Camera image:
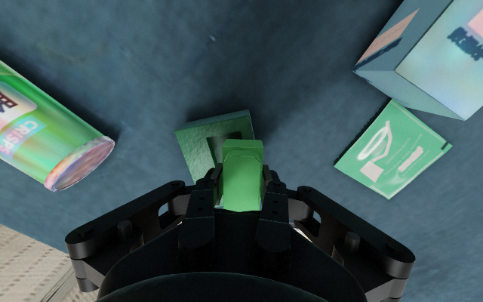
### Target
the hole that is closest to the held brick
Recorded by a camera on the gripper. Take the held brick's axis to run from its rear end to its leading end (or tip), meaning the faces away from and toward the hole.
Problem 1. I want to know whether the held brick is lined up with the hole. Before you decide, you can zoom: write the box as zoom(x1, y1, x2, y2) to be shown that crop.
zoom(190, 100, 300, 210)
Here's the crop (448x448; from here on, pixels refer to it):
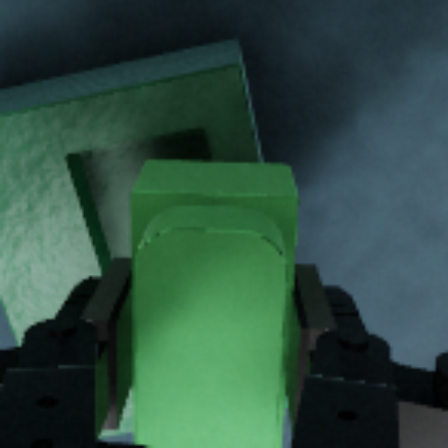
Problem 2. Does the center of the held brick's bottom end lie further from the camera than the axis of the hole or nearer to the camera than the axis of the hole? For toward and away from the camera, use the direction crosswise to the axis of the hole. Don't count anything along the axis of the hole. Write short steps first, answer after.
Leading end at x=213, y=293, hole at x=166, y=261
Gap along the axis ≈ 18.9 mm
Pushed straight in, it lands at x=215, y=256
Its miss has a component of 9.9 px nearer to the camera
Scale that way ≈ 3.43 px/mm
Offset = 9.9 / 3.43 = 2.9 mm
Answer: Nearer
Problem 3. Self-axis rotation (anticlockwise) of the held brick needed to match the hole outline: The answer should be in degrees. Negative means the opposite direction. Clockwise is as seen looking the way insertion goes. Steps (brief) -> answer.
Across its leading end, its midline runs from x=145, y=290 to x=282, y=296
Matched to the hole, that would run from x=147, y=305 to x=281, y=281
So it's rolled about 14° clockwise
Answer: +14
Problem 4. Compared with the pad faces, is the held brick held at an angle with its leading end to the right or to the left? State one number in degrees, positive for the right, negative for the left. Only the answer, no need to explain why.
0
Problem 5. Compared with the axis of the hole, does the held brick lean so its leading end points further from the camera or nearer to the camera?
Further
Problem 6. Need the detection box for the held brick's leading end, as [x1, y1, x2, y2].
[144, 159, 291, 412]
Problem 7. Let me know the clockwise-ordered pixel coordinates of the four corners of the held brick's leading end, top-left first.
x=144, y=159, x=291, y=164, x=274, y=412, x=146, y=406
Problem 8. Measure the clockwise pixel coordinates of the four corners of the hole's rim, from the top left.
x=63, y=154, x=204, y=126, x=257, y=356, x=133, y=376
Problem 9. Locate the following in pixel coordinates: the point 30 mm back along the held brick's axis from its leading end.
x=208, y=363
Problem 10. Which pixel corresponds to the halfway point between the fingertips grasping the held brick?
x=212, y=311
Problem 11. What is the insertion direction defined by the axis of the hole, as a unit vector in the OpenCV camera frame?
[0.02, -0.39, 0.92]
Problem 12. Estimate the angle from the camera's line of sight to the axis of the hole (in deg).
28°
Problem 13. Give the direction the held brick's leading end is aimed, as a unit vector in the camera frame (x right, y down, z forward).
[0.04, -0.33, 0.94]
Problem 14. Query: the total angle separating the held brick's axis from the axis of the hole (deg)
4°
